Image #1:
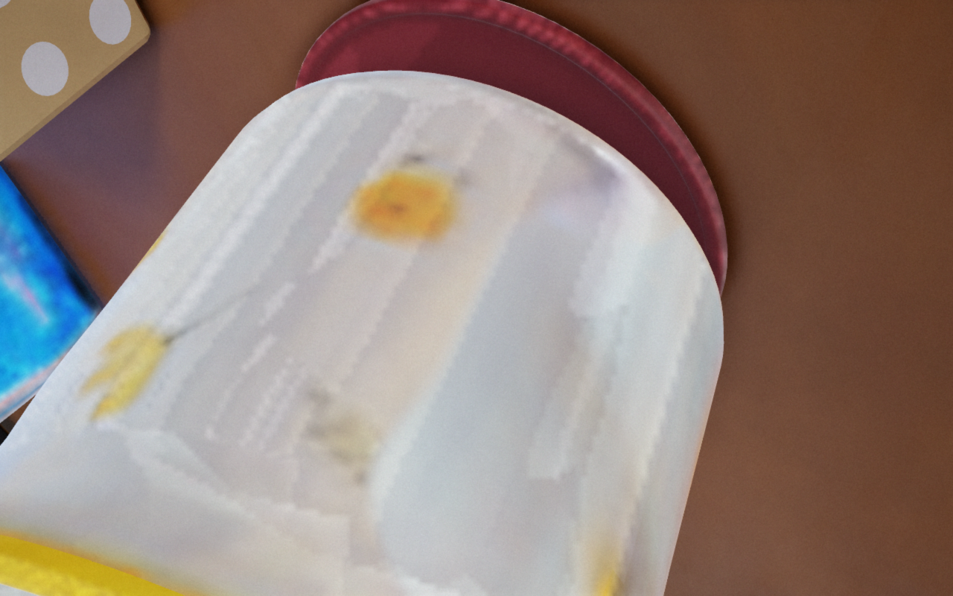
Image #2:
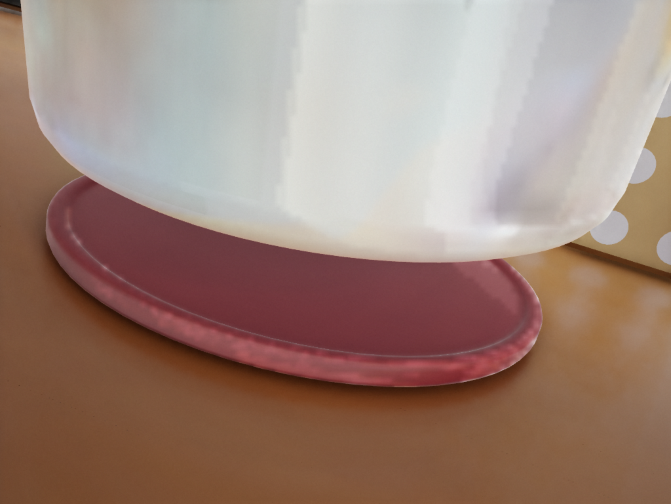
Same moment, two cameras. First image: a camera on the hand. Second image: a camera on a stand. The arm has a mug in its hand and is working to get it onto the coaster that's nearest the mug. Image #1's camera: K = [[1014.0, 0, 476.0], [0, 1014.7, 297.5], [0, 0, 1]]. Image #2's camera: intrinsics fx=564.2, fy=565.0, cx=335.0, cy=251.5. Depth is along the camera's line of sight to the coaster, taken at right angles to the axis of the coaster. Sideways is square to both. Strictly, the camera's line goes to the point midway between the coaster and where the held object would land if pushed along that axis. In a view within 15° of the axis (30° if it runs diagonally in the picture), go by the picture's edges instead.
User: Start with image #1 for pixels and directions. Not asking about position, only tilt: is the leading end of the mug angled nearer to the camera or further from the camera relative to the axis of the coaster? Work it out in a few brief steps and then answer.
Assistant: If it were straight, the mug would be seen about 55° from end-on
It's seen about 52° from end-on
Its tail end leans 55 - 52 = 3° nearer to the camera, so its leading end points further from the camera
Final answer: further

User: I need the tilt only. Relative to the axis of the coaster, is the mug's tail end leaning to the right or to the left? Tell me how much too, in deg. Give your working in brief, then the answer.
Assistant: Leading end at (469, 274)
50 mm back along its center line: (350, 519)
If it were straight, that would be at (307, 502)
The difference has a component of 44.7 px to the right
At about 6.91 px/mm, that's 44.7 / 6.91 = 6.5 mm
Its tail end leans asin(6.5 / 50) = 7° that way, so its leading end points to the left
Final answer: right, 7 deg

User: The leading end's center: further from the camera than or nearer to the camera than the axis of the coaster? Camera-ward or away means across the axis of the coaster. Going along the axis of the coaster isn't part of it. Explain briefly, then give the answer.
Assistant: Image #1: leading end at (469, 274), coaster at (490, 215)
Image #2: leading end at (332, 145), coaster at (309, 232)
Let g be the gap along the axis, d the offset away from image #1's camera, and s the offset to the right in image #1
s ≈ 3.1 mm
In image #1 it looks 10.5 mm out along the axis: 0.78 g + 0.63 d - 0.01 s = 10.5
In image #2 it looks 0.5 mm across the axis (right is positive): -0.52 d - 0.85 s = 0.5
Solving: g = 18.4 mm, d = -6.0 mm
Final answer: nearer

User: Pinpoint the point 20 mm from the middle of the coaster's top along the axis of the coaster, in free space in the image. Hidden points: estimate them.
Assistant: (438, 286)

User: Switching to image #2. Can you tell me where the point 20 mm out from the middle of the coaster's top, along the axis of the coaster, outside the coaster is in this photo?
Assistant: (333, 129)

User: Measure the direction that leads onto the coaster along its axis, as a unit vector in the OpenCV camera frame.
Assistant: [-0.23, 0.91, 0.34]

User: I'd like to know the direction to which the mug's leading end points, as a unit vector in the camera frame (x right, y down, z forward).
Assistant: [-0.15, 0.88, 0.45]

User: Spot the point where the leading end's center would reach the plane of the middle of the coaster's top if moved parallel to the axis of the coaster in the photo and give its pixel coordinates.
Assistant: (308, 244)

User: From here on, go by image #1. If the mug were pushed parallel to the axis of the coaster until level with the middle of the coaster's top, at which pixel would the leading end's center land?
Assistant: (516, 208)
